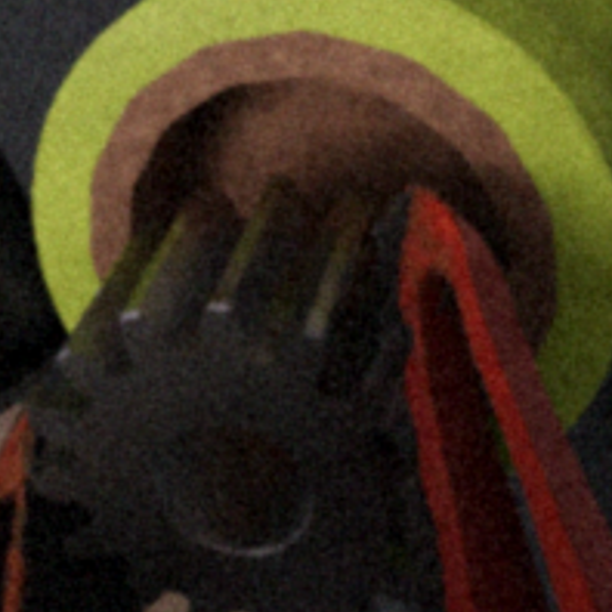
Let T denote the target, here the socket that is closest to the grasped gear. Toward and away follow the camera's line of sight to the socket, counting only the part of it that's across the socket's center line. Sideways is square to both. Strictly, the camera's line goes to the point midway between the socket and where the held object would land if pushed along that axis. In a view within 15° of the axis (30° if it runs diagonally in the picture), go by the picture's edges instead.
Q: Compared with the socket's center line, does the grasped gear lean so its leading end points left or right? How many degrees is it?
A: left, 4°
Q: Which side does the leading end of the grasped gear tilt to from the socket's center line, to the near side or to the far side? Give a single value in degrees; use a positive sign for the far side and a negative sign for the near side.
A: -2
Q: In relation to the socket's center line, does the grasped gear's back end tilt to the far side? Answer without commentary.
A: yes
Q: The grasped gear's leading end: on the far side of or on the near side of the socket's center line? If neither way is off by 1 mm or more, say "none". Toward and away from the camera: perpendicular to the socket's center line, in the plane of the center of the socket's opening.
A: far side
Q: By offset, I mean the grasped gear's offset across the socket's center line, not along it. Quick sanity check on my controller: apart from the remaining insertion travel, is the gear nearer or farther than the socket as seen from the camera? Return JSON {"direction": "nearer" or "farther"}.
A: {"direction": "farther"}
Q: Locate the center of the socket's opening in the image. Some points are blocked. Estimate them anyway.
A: x=312, y=260
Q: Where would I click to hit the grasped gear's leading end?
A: x=288, y=338
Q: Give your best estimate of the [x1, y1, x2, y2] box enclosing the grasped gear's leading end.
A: [110, 173, 474, 485]
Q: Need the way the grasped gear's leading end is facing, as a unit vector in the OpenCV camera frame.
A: [0.21, -0.43, 0.88]
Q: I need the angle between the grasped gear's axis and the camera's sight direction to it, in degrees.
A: 37°
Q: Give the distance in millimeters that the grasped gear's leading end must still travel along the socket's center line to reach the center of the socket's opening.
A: 2 mm
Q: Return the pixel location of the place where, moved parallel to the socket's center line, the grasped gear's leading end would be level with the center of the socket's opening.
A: x=291, y=331
